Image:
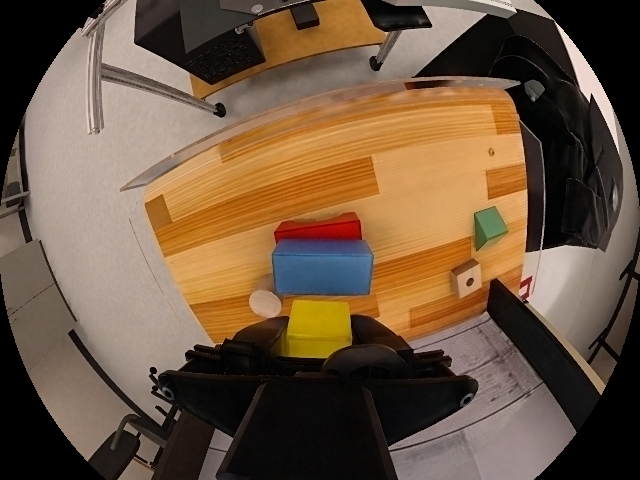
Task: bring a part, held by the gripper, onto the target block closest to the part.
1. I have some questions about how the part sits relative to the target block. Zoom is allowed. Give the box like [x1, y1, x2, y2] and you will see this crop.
[210, 220, 400, 410]
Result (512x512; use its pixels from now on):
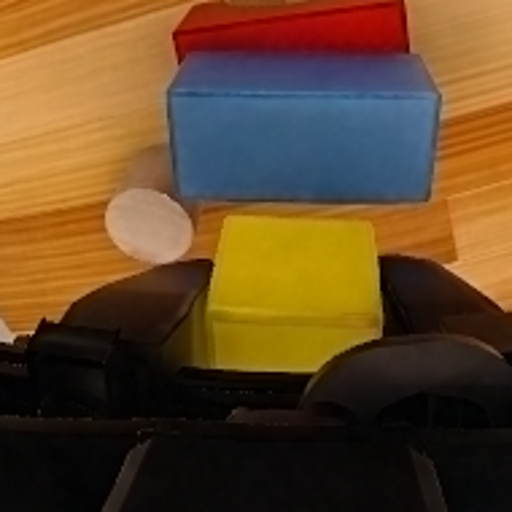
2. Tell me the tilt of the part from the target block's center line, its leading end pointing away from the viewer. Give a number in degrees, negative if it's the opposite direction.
0
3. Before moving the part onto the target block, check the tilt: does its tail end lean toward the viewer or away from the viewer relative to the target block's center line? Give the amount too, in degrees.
0 degrees
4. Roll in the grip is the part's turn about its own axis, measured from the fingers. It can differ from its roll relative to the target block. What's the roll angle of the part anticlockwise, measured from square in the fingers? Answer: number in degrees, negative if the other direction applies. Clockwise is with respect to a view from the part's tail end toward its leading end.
-2
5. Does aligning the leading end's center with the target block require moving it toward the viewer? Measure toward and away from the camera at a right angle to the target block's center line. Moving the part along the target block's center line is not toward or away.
yes
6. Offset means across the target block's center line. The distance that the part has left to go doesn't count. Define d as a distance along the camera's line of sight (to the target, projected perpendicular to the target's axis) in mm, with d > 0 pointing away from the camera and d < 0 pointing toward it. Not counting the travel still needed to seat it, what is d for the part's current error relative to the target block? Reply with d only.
20.7
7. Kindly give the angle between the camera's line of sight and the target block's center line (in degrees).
29 degrees
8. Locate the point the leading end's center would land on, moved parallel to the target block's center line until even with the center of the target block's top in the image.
(298,228)
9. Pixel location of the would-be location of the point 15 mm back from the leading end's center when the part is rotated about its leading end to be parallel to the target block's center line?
(294,315)
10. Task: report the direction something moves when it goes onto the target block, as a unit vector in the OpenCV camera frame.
[0.03, -0.33, 0.94]
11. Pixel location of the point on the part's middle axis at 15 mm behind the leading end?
(294,315)
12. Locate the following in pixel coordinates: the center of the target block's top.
(302,152)
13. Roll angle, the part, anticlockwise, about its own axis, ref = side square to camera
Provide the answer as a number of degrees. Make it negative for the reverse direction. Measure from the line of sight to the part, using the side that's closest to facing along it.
0
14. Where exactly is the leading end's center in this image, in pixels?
(296,268)
